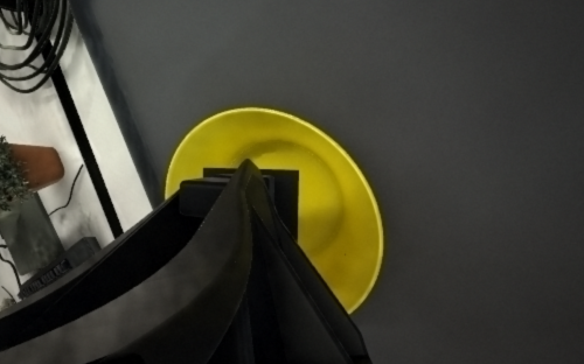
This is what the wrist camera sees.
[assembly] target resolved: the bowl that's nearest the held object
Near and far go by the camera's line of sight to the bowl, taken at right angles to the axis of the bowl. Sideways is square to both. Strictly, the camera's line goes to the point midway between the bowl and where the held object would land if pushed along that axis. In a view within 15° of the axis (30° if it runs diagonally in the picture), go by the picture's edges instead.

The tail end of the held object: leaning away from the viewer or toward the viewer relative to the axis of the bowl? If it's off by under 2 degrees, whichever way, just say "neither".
Toward
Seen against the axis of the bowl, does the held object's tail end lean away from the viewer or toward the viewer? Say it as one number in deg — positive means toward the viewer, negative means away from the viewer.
12
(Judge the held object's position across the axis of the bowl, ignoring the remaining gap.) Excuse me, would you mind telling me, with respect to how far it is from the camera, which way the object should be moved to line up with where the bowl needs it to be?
Farther from the camera
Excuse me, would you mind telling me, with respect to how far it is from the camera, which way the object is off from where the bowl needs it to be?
Too near the camera
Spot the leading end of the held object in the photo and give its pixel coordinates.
(247, 226)
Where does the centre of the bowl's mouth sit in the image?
(248, 224)
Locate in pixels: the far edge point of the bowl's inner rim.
(193, 273)
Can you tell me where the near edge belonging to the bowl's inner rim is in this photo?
(336, 147)
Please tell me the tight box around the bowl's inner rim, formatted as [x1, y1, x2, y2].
[166, 110, 378, 328]
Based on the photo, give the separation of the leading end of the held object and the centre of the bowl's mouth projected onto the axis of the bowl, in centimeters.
3.54 cm
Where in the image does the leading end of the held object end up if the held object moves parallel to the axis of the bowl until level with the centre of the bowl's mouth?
(269, 207)
